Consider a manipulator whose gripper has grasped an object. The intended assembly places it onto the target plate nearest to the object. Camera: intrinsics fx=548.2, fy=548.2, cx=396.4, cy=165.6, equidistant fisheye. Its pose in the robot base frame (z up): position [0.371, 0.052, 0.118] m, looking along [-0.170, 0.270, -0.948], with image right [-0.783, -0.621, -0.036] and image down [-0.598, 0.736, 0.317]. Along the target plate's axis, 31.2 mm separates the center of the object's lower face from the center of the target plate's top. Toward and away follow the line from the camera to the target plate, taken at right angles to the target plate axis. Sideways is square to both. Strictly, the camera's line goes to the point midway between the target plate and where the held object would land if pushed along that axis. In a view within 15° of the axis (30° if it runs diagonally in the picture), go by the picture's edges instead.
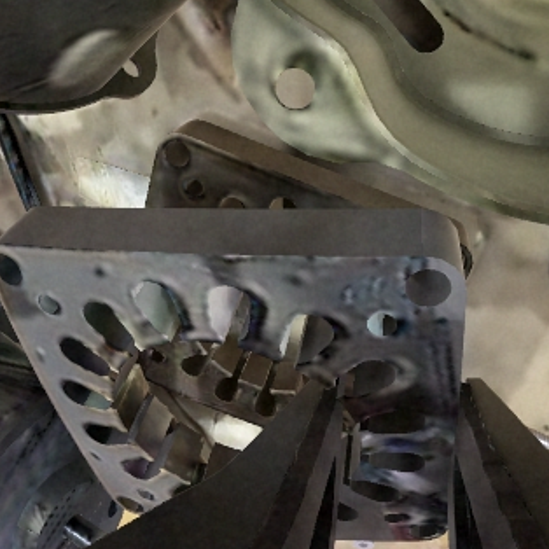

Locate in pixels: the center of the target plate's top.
(271, 322)
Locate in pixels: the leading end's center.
(249, 386)
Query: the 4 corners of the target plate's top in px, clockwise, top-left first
(161, 123), (484, 250), (364, 462), (117, 367)
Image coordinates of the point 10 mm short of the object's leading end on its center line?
(236, 427)
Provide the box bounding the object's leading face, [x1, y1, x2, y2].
[16, 204, 462, 496]
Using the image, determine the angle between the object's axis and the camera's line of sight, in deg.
50.0
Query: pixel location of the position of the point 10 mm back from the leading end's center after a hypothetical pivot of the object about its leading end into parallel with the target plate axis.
(234, 423)
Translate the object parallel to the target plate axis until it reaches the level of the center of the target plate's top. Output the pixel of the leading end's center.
(284, 298)
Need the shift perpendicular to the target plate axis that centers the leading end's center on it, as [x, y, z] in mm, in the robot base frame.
[-1.6, 8.0, 0.0]
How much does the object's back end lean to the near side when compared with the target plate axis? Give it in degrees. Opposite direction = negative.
-4.9
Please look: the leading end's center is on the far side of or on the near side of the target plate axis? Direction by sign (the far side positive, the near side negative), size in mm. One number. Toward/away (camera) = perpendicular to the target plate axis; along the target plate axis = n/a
-8.1
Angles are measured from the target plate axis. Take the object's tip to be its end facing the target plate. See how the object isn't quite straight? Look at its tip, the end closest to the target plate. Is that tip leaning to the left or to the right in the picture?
Left
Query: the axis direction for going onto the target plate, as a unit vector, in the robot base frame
[0.00, 0.00, -1.00]
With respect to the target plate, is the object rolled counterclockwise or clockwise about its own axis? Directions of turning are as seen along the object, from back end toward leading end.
counterclockwise
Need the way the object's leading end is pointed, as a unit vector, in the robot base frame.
[0.08, -0.07, -0.99]
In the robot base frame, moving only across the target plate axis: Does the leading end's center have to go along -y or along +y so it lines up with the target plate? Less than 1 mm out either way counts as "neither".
+y
